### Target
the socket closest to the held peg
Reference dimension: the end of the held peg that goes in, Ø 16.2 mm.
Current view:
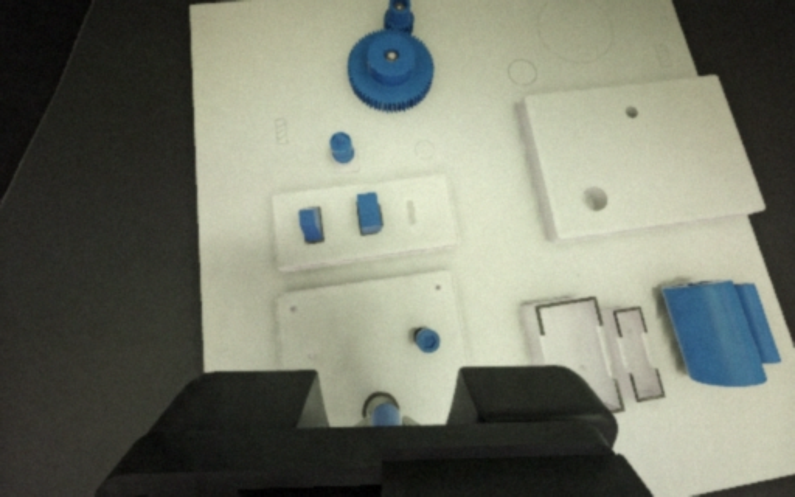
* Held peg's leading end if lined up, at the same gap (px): [381, 418]
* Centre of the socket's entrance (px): [381, 411]
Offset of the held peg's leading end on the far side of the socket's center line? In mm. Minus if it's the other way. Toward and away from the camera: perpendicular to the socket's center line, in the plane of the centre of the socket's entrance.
-0.2
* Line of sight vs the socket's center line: 17.6°
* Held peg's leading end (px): [385, 418]
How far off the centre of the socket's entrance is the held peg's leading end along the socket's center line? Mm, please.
Hard to tell from this far: probably 5 to 27 mm. A closer look would settle it.
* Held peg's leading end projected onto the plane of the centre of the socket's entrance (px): [385, 411]
